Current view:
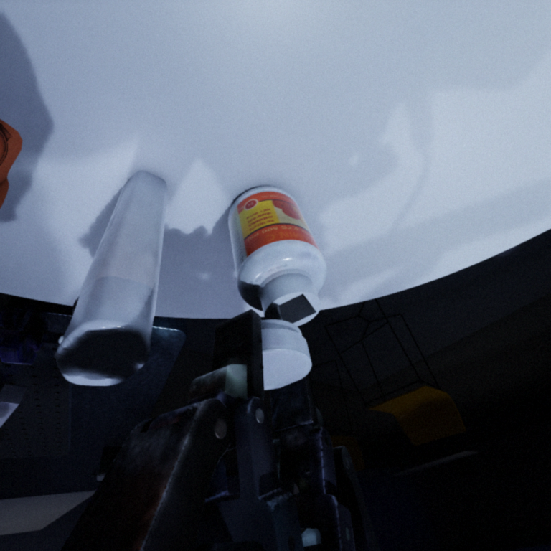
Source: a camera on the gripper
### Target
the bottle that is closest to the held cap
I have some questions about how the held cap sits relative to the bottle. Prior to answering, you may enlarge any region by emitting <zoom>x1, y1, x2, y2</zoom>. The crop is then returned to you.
<zoom>100, 230, 320, 450</zoom>
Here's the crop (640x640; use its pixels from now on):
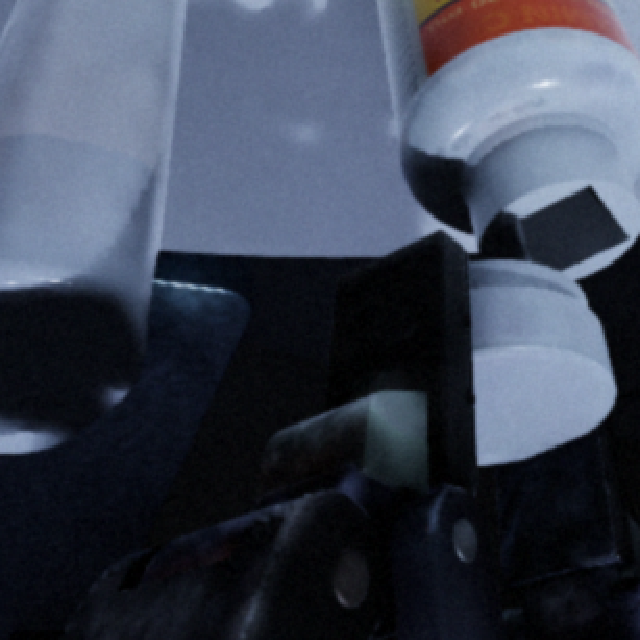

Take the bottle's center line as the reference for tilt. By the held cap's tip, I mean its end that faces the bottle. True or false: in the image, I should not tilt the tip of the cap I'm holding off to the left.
False

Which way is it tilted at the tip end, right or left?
right

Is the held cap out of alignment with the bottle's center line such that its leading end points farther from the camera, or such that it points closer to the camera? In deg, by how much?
Farther, 2°
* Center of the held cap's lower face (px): (484, 323)
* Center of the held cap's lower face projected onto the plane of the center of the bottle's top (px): (469, 254)
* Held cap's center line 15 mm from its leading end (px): (493, 405)
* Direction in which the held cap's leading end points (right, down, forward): [-0.13, -0.70, 0.71]
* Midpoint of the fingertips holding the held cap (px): (481, 312)
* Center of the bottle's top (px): (561, 237)
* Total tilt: 5°
